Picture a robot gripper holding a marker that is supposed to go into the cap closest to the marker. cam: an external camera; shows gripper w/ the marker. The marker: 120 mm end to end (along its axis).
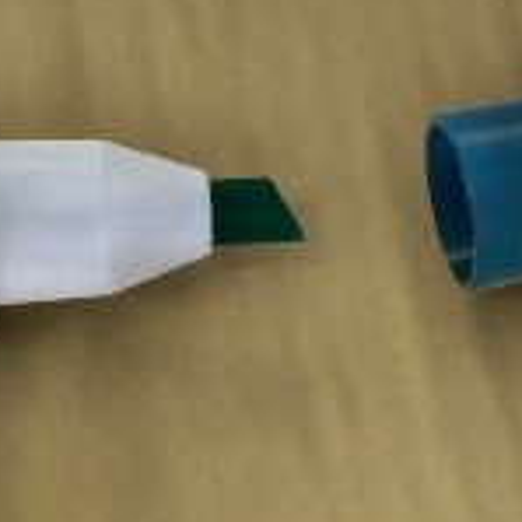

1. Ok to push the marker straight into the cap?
No. Swing the marker's tail end 8.5° down in the image, pivoting on its leading end. Then push it straight in.
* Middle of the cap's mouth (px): (449,203)
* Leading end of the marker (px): (303,218)
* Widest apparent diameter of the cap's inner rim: 161 px
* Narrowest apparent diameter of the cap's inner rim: 37 px
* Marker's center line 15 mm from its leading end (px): (112,228)
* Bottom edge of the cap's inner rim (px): (465,283)
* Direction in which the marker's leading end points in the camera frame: [0.98, -0.06, 0.20]
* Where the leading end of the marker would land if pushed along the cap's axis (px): (444,190)
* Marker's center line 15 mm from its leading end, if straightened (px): (116,256)
